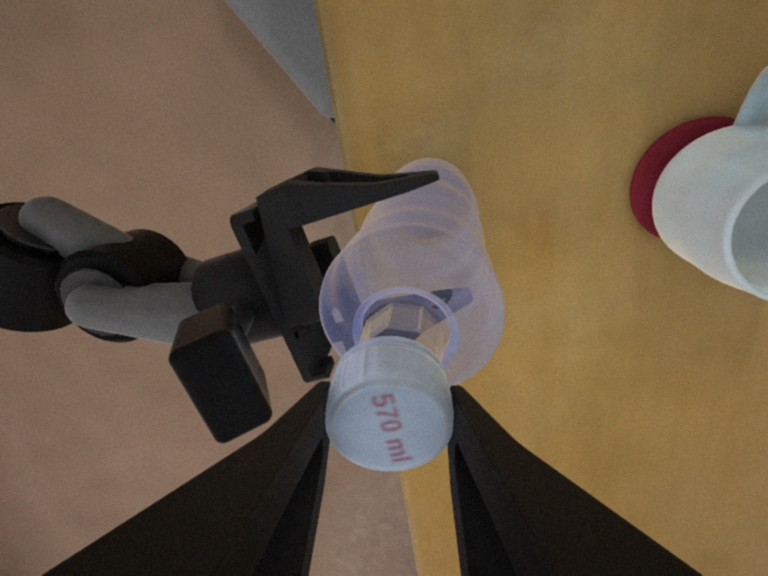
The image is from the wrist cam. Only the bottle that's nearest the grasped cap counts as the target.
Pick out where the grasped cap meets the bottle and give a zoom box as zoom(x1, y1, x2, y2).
zoom(300, 260, 480, 440)
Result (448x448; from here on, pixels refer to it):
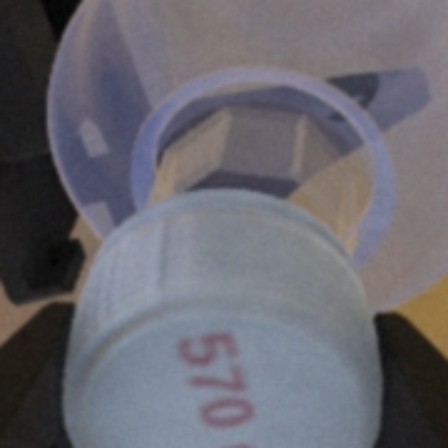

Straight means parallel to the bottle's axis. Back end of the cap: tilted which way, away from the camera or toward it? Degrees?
Away from the camera, 3°

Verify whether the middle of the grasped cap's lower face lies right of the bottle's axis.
No

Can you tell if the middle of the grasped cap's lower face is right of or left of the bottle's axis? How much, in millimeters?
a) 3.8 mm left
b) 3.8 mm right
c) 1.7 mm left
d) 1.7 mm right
c

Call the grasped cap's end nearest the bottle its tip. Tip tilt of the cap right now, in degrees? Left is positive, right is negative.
+7°
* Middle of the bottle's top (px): (246,255)
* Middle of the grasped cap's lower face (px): (223,301)
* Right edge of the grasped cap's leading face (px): (359,318)
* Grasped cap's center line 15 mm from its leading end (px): (222,396)
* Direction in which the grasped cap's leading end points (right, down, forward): [0.02, -0.46, 0.89]
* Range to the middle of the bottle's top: 13.2 cm
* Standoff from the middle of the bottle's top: 9.5 mm
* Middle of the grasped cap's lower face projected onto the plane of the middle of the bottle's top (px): (232,255)
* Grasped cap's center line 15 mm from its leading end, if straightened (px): (205,388)
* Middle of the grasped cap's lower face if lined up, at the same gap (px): (238,301)
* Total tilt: 7°
